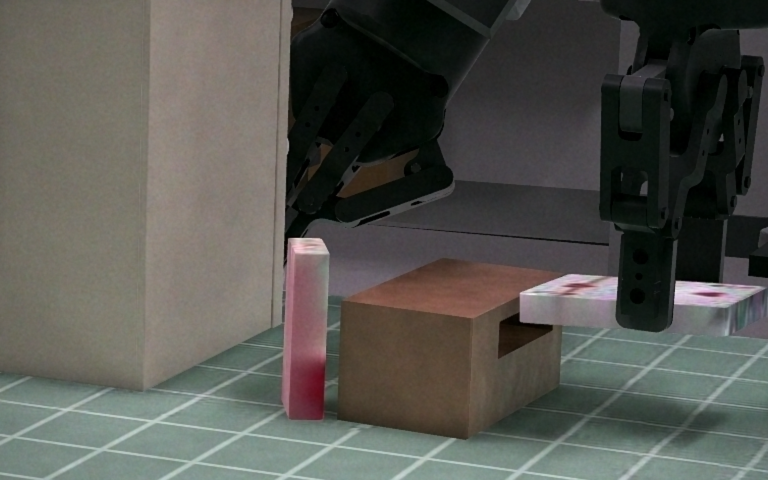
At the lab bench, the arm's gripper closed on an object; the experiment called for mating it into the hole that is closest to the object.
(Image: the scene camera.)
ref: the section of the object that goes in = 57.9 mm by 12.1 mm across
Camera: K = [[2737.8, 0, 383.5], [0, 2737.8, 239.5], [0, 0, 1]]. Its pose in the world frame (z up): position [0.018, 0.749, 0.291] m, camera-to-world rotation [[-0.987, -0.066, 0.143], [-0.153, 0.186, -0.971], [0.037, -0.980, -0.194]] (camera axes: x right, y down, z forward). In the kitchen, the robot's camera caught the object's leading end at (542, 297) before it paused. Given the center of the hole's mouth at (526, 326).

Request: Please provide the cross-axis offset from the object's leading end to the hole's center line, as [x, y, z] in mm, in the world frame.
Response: [0.7, 2.6, -12.6]
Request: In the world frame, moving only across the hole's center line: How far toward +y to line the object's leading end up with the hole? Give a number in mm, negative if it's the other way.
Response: 3
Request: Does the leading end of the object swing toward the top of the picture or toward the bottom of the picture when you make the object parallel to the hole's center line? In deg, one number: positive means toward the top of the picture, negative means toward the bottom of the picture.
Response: 3.4
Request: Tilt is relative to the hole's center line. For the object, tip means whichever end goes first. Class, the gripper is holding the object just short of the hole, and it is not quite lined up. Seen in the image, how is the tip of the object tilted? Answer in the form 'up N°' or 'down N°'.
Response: down 3.4°
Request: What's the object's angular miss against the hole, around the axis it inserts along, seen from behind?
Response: 1.9 degrees clockwise
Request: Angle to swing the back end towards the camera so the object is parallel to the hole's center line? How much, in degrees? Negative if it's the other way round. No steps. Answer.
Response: -0.5
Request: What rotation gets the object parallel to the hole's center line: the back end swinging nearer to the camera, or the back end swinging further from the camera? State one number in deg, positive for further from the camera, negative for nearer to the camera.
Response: 0.5
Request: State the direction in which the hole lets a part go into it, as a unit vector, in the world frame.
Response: [0.96, -0.28, 0.00]
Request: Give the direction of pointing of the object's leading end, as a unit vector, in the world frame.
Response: [0.96, -0.27, -0.06]
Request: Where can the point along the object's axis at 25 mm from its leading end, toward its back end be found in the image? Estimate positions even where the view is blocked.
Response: (599, 301)
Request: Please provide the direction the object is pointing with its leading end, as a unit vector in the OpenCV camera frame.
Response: [-0.91, -0.06, 0.41]
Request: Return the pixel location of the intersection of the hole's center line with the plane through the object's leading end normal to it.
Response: (539, 327)
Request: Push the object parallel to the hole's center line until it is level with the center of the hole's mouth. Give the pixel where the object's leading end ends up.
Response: (530, 295)
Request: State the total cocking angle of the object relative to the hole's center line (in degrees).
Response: 3.4
